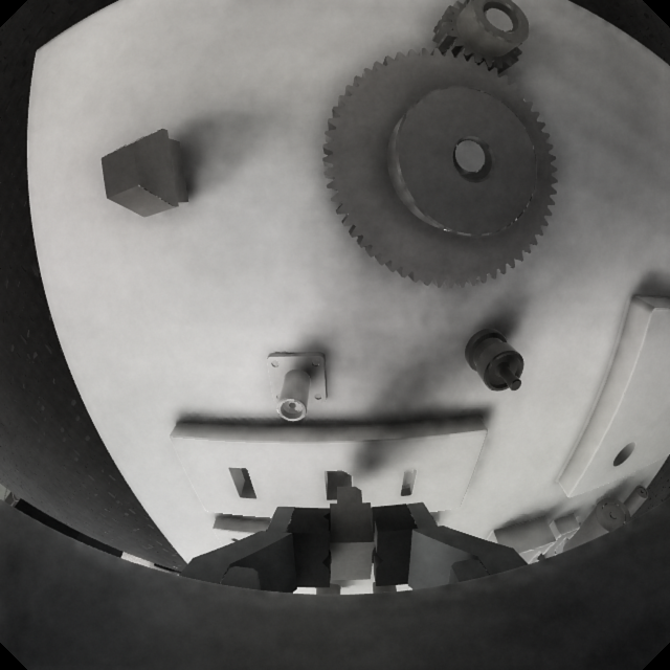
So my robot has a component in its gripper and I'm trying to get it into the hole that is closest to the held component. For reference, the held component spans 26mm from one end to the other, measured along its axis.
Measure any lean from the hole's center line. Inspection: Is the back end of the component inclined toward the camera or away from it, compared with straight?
The back end is inclined 9.3° toward the camera.
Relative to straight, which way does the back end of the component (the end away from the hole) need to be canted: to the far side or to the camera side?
Far side
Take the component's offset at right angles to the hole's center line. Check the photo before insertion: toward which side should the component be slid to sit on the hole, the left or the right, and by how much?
The left, 3.6 mm
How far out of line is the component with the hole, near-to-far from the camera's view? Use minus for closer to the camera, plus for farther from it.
-3.9 mm
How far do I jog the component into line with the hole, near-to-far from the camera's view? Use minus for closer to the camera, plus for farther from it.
+3.9 mm
